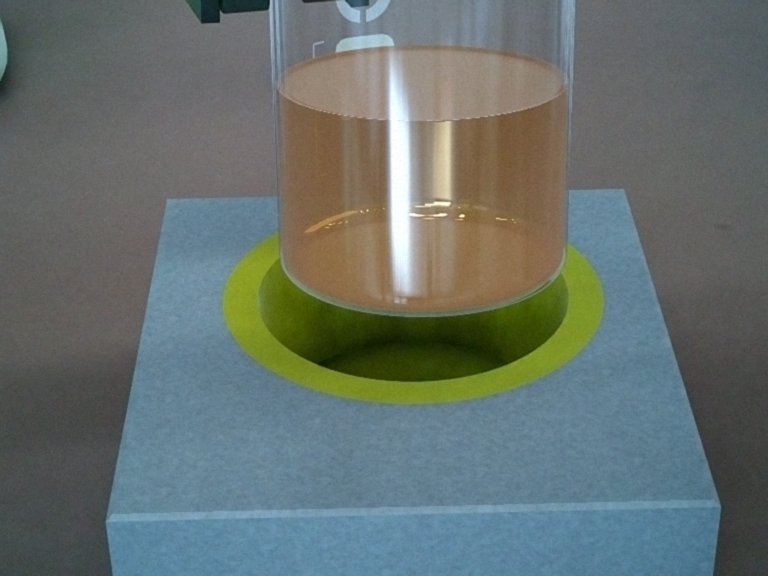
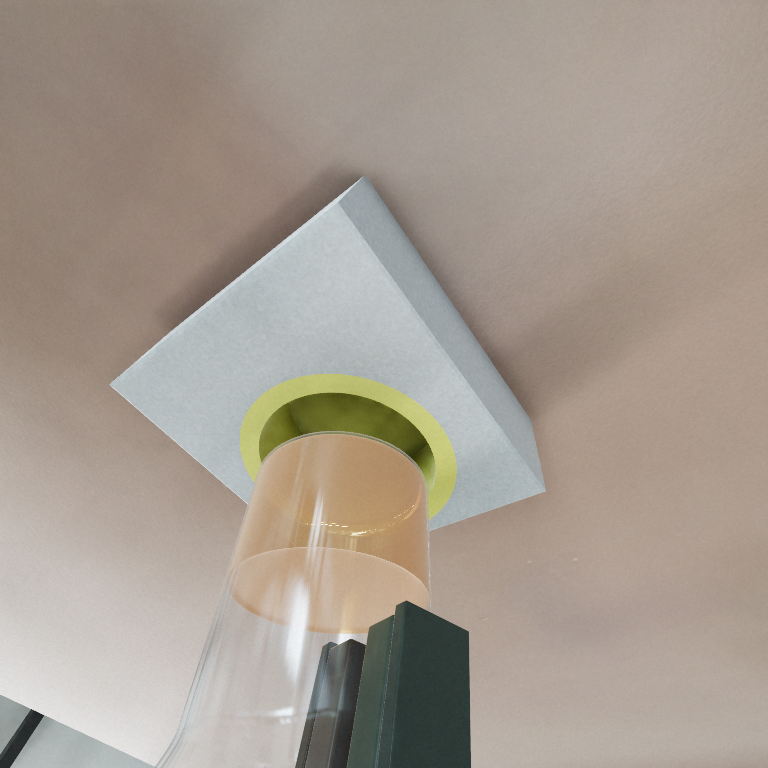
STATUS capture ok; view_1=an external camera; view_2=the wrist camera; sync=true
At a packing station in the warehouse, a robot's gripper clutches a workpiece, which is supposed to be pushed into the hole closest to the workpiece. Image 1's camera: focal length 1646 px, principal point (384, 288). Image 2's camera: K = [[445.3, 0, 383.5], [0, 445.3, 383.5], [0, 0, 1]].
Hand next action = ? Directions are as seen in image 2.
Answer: Tilt the workpiece's rear end 7° left and 6° closer to the camera, pivoting on its leading end. Shift the workpiece 4.1 mm closer to the camera. Then push it straight in.
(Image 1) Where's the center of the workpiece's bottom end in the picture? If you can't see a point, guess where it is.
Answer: (422, 267)
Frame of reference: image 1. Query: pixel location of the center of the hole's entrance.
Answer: (412, 292)
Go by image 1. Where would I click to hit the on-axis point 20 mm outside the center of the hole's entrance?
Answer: (412, 220)
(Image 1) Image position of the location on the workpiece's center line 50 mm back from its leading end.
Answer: (421, 66)
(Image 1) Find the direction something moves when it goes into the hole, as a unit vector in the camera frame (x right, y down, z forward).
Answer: [0.01, 0.85, 0.52]
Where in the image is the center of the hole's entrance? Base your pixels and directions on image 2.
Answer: (346, 466)
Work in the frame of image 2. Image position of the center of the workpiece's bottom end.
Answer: (343, 481)
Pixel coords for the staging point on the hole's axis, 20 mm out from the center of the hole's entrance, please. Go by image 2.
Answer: (335, 502)
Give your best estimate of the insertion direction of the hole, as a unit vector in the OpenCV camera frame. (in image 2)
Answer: [0.14, -0.56, 0.82]
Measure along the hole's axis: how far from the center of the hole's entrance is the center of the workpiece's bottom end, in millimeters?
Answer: 5.0 mm
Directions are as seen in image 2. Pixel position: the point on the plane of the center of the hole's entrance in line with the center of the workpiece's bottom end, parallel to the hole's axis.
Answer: (346, 473)
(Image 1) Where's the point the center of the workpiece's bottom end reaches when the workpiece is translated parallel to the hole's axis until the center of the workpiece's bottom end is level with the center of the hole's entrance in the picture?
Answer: (422, 285)
